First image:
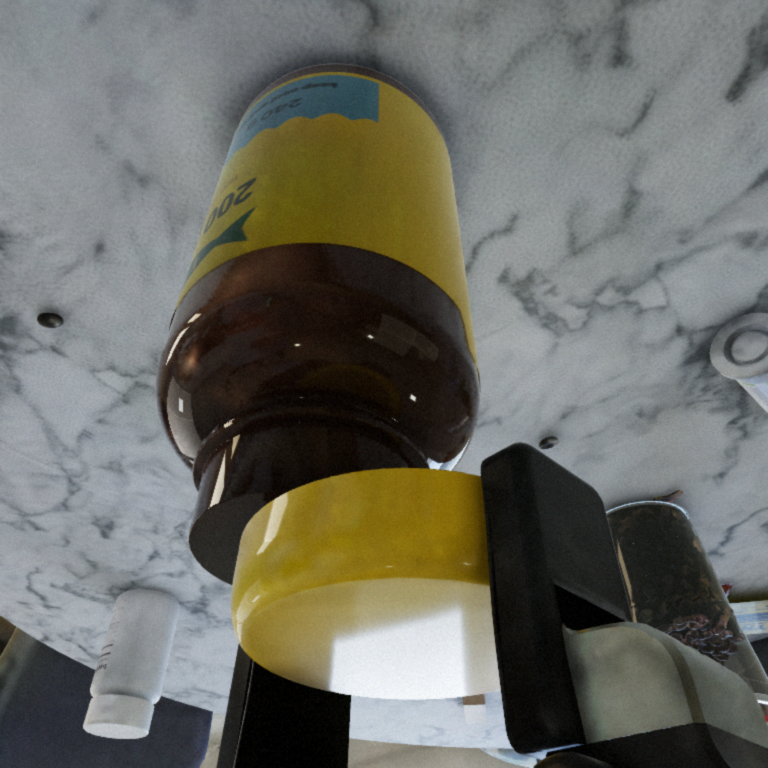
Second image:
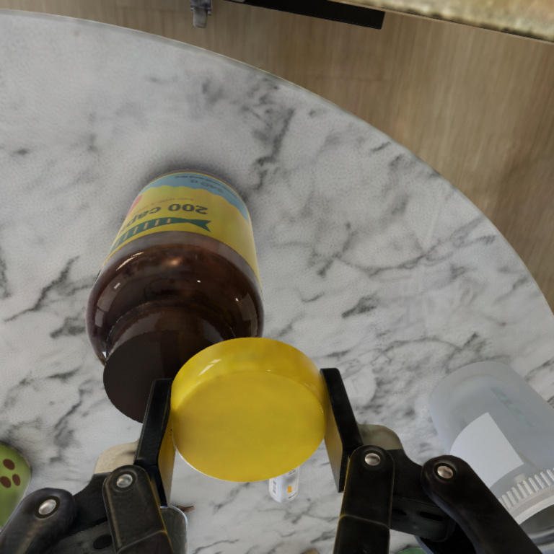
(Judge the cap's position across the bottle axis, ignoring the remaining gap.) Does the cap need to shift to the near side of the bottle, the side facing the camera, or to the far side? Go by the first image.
far
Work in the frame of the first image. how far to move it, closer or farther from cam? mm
farther, 23 mm
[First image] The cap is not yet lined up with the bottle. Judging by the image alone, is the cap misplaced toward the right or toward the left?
Toward the right
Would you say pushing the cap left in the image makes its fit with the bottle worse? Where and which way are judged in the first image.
No
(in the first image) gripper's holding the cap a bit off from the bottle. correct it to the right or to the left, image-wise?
to the left
